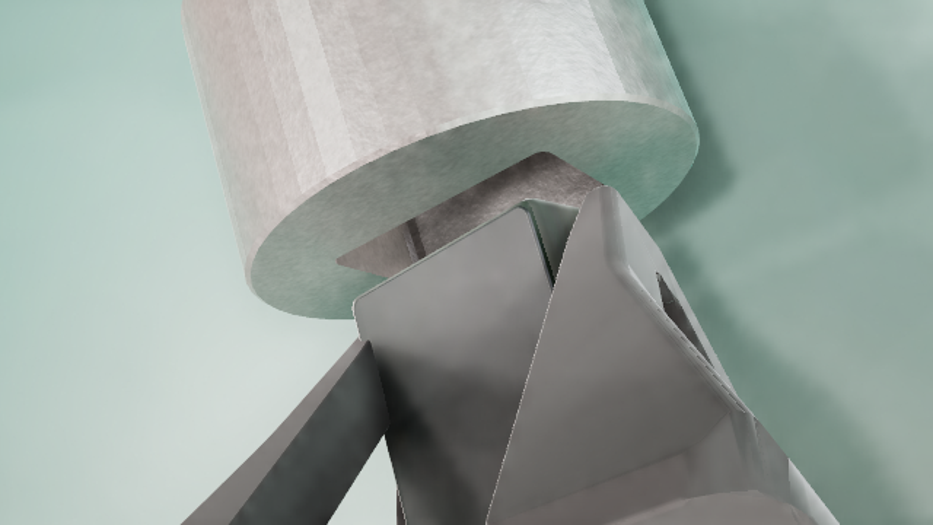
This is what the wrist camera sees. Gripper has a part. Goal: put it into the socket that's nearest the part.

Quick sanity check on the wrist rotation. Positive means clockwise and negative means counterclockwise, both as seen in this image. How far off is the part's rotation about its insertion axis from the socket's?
-12°

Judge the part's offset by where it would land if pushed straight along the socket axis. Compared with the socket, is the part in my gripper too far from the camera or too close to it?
It's too close to the camera.

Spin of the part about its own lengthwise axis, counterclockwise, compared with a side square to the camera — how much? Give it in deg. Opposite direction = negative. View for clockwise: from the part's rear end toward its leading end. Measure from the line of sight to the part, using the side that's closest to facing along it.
+35

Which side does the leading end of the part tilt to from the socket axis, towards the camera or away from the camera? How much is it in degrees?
0°

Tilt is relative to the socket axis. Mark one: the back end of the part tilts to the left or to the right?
left

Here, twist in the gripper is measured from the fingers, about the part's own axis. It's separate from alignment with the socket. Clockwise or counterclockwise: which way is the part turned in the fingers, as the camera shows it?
counterclockwise

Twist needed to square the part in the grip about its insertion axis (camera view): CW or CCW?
CW

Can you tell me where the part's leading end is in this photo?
[489, 256]

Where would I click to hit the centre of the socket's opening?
[477, 226]

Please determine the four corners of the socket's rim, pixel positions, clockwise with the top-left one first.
[329, 262], [543, 148], [617, 192], [425, 288]

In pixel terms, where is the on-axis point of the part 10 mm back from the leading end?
[509, 323]

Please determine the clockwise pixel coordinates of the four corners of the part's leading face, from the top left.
[344, 298], [526, 190], [634, 214], [460, 307]

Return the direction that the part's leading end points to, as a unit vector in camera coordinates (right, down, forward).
[-0.27, -0.91, 0.32]

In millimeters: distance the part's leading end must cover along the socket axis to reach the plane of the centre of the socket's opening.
5.7 mm

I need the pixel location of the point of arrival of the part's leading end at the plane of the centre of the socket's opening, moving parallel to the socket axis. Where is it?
[477, 219]

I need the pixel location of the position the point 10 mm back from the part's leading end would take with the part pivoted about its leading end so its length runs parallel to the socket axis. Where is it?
[512, 323]
